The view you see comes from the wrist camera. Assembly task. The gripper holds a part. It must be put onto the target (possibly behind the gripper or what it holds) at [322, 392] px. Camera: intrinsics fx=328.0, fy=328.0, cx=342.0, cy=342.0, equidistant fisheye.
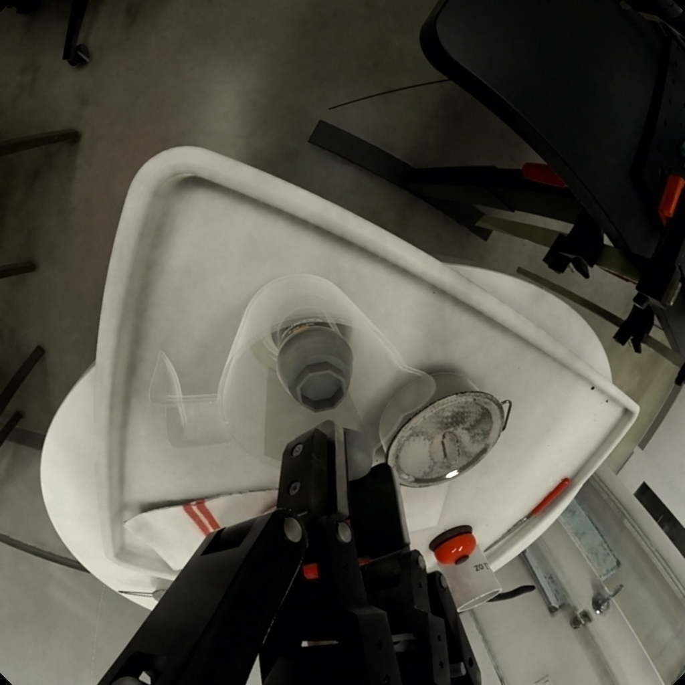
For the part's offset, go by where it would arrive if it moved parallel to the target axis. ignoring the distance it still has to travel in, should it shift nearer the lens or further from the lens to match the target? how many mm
nearer the lens, 11 mm

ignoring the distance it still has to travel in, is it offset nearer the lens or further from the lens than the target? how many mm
further from the lens, 11 mm

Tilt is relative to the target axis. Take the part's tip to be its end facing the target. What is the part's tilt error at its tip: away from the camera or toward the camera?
The tip is off by 11° toward the camera.

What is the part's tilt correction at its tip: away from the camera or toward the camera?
The tip needs 11° away from the camera.

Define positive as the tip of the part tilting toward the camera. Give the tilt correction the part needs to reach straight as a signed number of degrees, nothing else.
-11

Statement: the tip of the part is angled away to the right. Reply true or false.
true

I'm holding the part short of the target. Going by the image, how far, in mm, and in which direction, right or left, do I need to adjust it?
1 mm, left

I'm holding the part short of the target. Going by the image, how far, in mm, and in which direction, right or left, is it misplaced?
1 mm, right

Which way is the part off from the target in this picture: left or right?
right
